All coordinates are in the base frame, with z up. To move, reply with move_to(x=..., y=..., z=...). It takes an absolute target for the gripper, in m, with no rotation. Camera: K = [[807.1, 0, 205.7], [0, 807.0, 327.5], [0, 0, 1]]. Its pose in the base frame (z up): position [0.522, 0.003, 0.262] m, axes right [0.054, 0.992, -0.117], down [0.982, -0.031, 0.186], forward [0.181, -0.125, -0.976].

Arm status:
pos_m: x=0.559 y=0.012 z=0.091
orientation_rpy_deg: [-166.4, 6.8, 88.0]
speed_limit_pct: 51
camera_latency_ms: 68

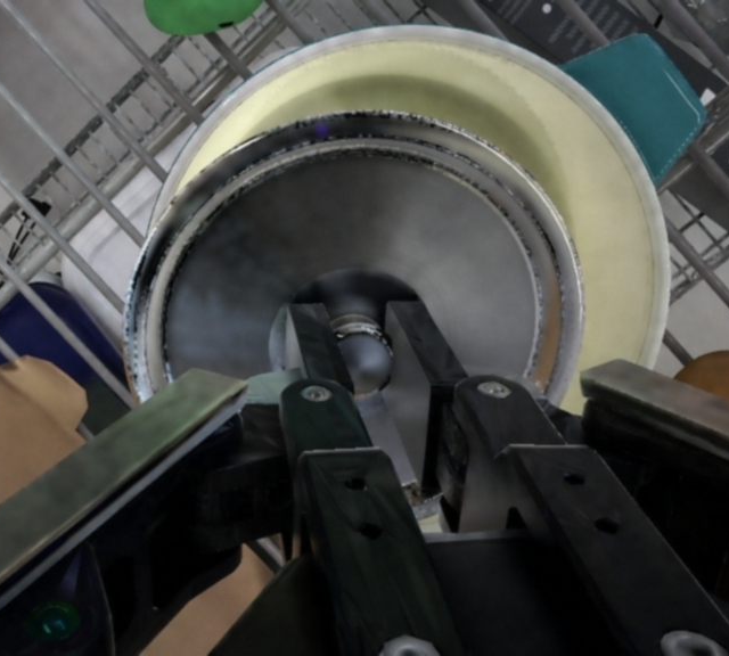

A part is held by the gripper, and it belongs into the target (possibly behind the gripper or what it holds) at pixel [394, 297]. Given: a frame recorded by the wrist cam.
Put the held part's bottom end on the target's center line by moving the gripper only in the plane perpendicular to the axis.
move_to(x=0.553, y=0.024, z=0.091)
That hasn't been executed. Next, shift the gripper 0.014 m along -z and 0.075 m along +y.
move_to(x=0.559, y=0.087, z=0.077)
